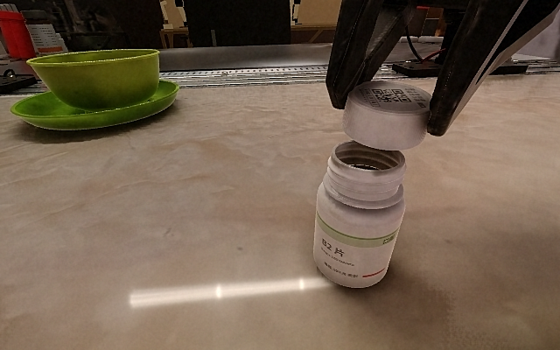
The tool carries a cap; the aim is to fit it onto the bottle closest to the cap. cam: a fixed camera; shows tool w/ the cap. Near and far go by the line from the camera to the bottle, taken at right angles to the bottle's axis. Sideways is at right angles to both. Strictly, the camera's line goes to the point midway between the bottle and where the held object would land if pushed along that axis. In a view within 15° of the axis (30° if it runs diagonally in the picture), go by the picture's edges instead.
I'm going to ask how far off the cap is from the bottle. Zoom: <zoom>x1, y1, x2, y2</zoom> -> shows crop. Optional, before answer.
<zoom>270, 40, 430, 200</zoom>
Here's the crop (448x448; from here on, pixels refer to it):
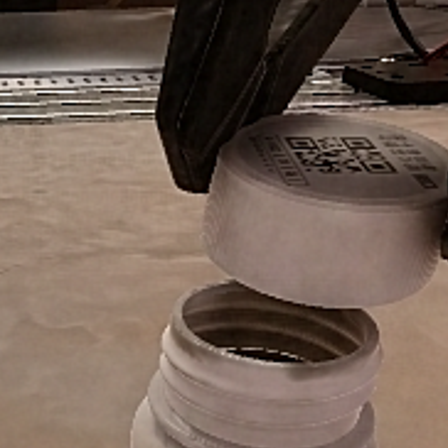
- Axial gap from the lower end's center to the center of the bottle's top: 0.005 m
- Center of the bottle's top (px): (272,317)
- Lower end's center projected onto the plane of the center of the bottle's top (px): (305,282)
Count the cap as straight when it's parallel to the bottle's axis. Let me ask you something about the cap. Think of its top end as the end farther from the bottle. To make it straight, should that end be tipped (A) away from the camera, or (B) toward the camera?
A
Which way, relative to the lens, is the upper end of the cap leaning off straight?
Toward the lens
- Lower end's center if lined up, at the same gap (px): (279,278)
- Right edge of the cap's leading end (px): (433,267)
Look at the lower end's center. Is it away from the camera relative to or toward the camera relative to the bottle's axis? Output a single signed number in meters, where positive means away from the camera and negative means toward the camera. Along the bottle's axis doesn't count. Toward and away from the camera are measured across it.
0.011
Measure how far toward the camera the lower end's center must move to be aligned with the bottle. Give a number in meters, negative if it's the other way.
0.011
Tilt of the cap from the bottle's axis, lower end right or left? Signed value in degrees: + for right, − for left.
-4
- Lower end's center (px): (312,246)
